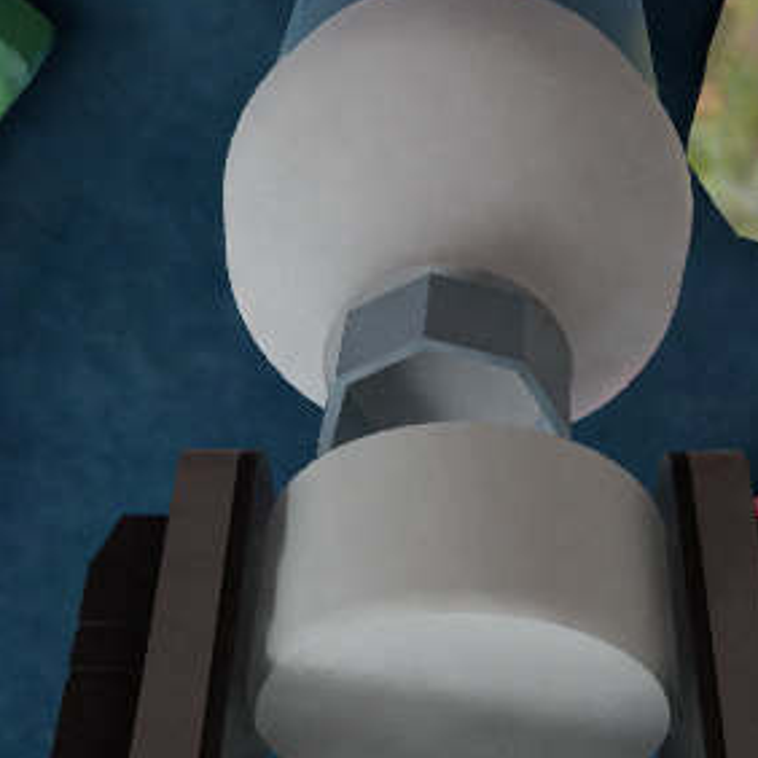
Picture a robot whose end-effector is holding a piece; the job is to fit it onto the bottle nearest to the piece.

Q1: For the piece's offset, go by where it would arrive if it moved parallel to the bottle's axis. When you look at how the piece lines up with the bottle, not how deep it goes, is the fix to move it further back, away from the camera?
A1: Yes

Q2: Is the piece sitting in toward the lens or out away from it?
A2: in

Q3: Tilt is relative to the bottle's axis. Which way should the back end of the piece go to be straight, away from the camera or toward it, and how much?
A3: Toward the camera, 11 degrees.

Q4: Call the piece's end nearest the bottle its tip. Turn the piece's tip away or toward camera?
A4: away

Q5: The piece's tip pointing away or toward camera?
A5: toward

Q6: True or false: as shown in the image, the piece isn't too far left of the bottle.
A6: True
